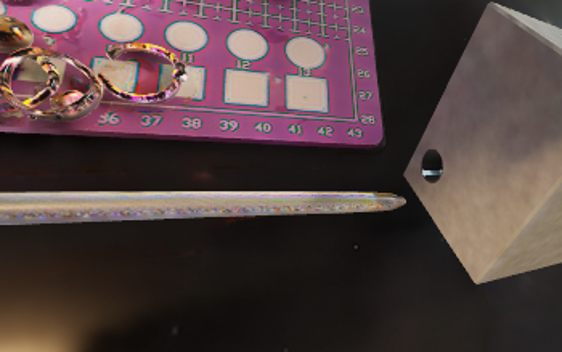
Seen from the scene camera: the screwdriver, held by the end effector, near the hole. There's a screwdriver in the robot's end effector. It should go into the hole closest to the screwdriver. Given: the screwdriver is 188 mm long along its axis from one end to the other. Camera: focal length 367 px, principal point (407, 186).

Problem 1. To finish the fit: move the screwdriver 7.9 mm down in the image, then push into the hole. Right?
Not yet. That move goes the wrong way. Swing the screwdriver's back end 2.8° down in the image and 9.4° toward the camera, pivoting on its leading end. Move the screwdriver 7.9 mm up in the image. Then guide it straight in.
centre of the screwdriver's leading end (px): (405, 201)
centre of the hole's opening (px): (431, 165)
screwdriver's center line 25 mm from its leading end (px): (285, 201)
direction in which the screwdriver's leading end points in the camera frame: [0.90, 0.02, 0.44]
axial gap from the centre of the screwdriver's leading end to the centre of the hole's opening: 6.7 mm
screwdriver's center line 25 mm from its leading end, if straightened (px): (290, 208)
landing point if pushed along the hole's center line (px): (429, 200)
